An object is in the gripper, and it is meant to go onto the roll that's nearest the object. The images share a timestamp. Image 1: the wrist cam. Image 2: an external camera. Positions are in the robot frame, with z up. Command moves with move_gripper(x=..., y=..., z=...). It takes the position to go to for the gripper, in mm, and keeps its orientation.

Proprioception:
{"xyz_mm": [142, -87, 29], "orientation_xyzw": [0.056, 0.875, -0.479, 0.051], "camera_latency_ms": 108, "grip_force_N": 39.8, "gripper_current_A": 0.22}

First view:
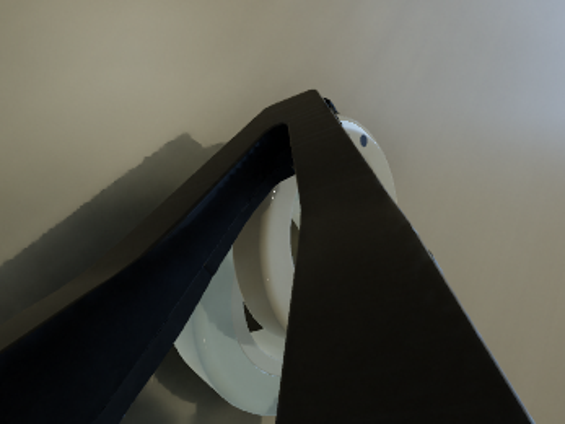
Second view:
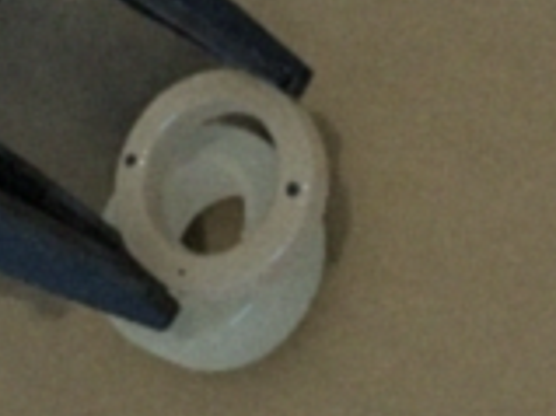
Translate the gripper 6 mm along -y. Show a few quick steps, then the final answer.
Now at [142, -87, 29]
Move by [0, -6, 0]
x: 142 + 0 = 142
y: -87 - 6 = -93
z: 29 + 0 = 29
Answer: move_gripper(x=142, y=-93, z=29)
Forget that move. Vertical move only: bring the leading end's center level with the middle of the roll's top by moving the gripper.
move_gripper(x=142, y=-87, z=24)
